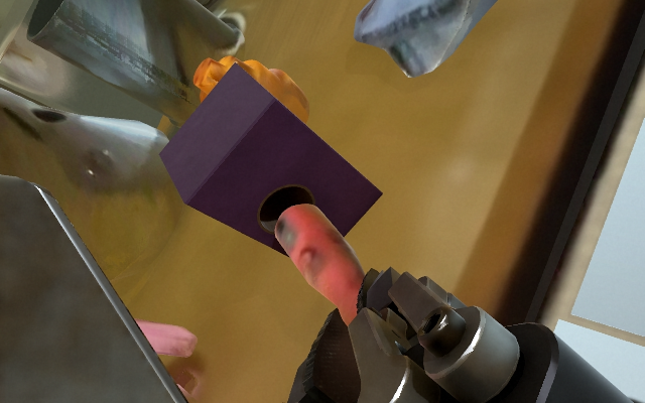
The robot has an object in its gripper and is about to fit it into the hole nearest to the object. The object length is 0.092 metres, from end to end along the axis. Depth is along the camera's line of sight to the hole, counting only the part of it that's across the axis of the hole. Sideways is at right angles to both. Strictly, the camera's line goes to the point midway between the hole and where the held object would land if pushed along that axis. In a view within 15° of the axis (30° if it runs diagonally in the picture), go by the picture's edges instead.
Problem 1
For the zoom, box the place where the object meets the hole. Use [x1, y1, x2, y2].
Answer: [200, 150, 390, 340]
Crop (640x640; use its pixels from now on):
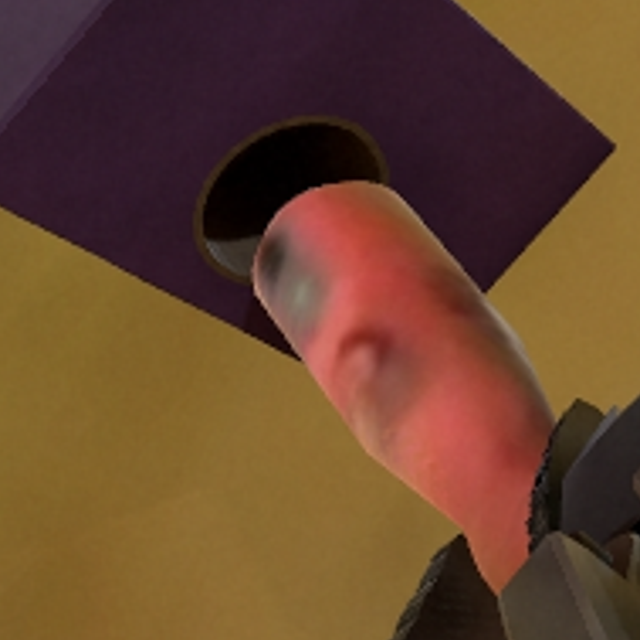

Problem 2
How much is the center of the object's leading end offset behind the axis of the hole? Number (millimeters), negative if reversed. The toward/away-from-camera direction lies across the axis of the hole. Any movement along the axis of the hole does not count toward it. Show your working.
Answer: Leading end at (319, 232), hole at (294, 202)
Gap along the axis ≈ 3.2 mm
Pushed straight in, it lands at (308, 218)
Its miss has a component of 20.8 px away from the viewer
Scale that way ≈ 5.54 px/mm
Offset = 20.8 / 5.54 = 3.8 mm
Final answer: +3.8

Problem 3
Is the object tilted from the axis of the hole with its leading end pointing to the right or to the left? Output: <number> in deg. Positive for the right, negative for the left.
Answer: +1

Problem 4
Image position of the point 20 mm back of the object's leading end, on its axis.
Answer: (391, 328)

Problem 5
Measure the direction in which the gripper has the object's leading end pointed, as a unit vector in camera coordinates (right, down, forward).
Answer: [-0.48, -0.55, 0.69]

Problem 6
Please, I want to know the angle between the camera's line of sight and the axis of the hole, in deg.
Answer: 44

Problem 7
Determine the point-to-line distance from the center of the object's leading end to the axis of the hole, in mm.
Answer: 3.8
